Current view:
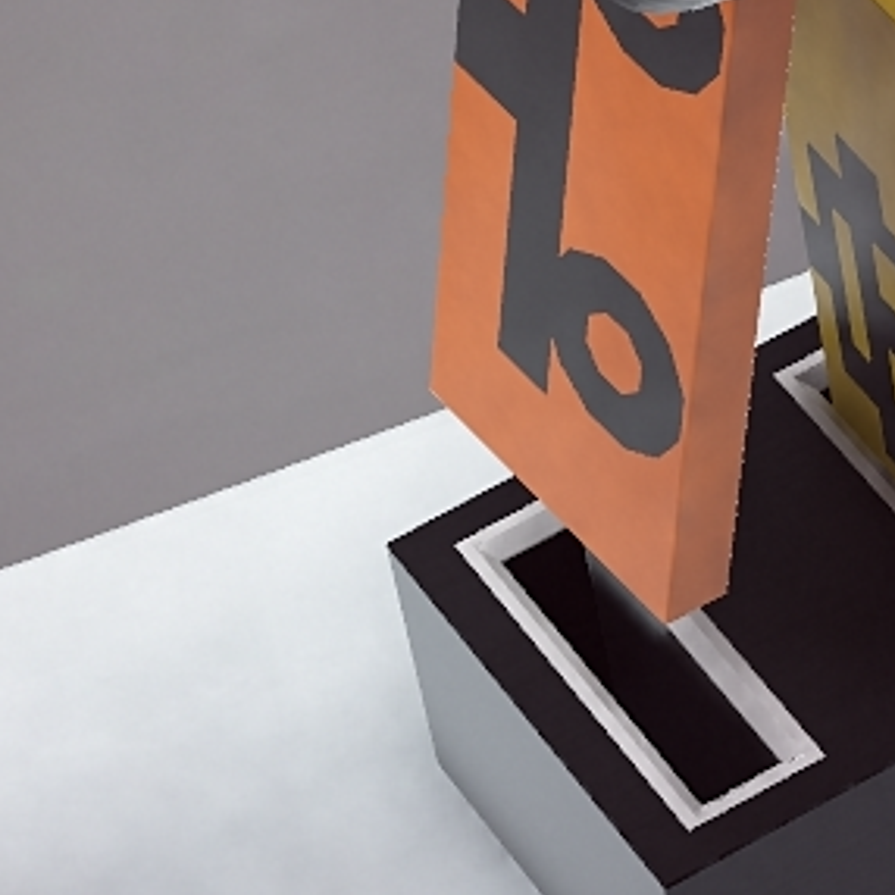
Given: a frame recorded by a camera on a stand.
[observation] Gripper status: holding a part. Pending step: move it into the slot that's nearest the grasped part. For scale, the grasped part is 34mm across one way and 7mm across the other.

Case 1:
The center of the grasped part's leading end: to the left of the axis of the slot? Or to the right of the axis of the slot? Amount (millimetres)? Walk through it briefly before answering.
Bottom at x=576, y=491, slot at x=636, y=648
Gap along the axis ≈ 23.1 mm
Pushed straight in, it lands at x=612, y=663
Its miss has a component of 27.0 px left
Scale that way ≈ 11.26 px/mm
Offset = 27.0 / 11.26 = 2.4 mm
=> 2.4 mm left
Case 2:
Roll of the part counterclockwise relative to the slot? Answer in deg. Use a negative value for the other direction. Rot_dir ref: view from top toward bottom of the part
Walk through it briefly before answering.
Across its bottom, its midline runs from x=544, y=508 to x=608, y=475
Matched to the slot, that would run from x=541, y=504 to x=611, y=478
So it's rolled about 7° counterclockwise
=> 7
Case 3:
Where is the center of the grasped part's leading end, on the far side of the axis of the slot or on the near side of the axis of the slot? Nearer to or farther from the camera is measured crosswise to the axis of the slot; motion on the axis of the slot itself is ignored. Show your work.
Bottom at x=576, y=491, slot at x=636, y=648
Gap along the axis ≈ 23.1 mm
Pushed straight in, it lands at x=612, y=663
Its miss has a component of 10.5 px to the near side
Scale that way ≈ 8.47 px/mm
Offset = 10.5 / 8.47 = 1.2 mm
=> near side
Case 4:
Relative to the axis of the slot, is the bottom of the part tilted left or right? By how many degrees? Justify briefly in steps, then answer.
Bottom at x=576, y=491
50 mm back along its center line: x=616, y=72
If it were straight, that would be at x=492, y=87
The difference has a component of 124.5 px right
At about 12.23 px/mm, that's 124.5 / 12.23 = 10.2 mm
Its top leans asin(10.2 / 50) = 12° that way, so its bottom points left
=> 12° left
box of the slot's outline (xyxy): [481, 494, 796, 808]
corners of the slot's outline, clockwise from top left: x=481, y=547, x=581, y=494, x=796, y=752, x=694, y=808
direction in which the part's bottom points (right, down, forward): [-0.04, 0.69, 0.72]
